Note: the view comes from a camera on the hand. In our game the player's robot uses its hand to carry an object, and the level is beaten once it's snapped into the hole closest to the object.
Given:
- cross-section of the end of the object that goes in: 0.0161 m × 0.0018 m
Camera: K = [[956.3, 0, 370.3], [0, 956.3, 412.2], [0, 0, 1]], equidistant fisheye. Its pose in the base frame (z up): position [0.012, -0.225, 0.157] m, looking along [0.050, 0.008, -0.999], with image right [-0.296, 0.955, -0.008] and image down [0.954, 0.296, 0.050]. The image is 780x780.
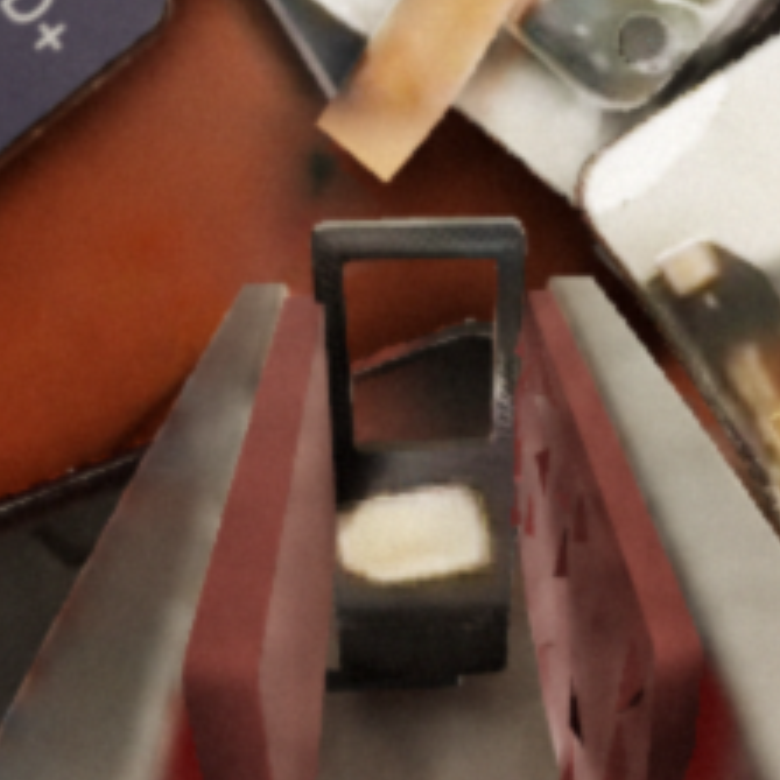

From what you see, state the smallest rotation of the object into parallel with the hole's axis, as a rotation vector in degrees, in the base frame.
[1, -4, -1]
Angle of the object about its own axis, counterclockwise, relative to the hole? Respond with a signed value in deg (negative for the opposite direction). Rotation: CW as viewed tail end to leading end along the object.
-1
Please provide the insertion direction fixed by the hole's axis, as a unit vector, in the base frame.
[0.88, 0.30, -0.37]
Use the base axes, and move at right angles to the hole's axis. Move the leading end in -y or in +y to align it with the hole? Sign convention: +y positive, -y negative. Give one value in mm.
-5
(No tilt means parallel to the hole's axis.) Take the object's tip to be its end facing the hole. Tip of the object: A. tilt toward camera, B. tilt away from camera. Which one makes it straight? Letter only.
A
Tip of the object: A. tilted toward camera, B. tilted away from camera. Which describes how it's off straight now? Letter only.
B
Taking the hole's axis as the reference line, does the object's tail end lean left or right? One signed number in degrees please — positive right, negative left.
-1
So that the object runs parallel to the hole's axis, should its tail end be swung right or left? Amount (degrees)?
1° right
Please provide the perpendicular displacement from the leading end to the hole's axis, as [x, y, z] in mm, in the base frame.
[1.4, -5.0, -0.8]
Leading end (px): (423, 675)
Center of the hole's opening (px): (370, 679)
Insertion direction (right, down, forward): [0.03, 0.91, 0.42]
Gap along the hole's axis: 1 mm
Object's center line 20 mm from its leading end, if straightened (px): (423, 496)
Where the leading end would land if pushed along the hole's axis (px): (423, 683)
